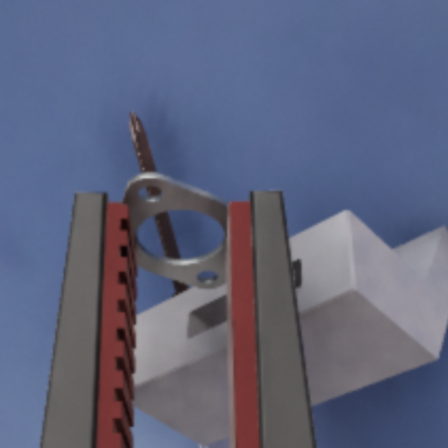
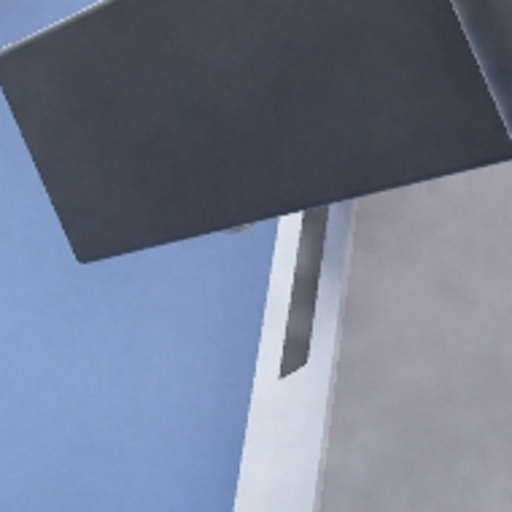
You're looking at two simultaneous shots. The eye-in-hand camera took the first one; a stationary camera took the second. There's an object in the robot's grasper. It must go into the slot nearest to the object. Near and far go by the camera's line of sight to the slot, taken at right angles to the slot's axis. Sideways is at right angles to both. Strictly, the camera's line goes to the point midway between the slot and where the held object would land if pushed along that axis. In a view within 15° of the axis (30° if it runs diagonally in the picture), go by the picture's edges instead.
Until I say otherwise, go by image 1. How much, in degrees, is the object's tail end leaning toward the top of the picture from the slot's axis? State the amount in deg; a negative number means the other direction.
12
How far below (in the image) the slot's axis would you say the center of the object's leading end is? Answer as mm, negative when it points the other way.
0.8
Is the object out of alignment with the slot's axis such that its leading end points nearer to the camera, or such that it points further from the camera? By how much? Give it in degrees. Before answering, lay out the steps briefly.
If it were straight, the object would be seen about 54° from end-on
It's seen about 39° from end-on
Its tail end leans 54 - 39 = 15° nearer to the camera, so its leading end points further from the camera
So: 15° further
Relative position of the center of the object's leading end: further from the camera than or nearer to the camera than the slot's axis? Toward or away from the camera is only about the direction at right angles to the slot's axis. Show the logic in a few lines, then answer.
Image 1: leading end at (215, 286), slot at (242, 300)
Image 2: leading end at (254, 223), slot at (308, 264)
Let g be the gap along the axis, d the offset away from image 1's camera, and s the offset downward in image 1
s ≈ 0.8 mm
In image 1 it looks 5.1 mm out along the axis: 0.79 g + 0.62 d = 5.1
In image 2 it looks -1.8 mm across the axis (down is positive): 0.96 d + 0.28 s = -1.8
Solving: g = 8.1 mm, d = -2.1 mm
So: Nearer
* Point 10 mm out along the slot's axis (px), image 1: (204, 272)
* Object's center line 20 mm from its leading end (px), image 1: (168, 217)
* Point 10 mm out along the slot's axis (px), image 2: (227, 230)
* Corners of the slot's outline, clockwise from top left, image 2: (308, 176), (336, 154), (307, 363), (277, 381)
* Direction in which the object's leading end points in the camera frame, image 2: [0.74, 0.67, 0.09]
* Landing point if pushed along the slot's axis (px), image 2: (319, 251)
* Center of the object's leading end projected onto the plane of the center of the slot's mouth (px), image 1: (245, 308)
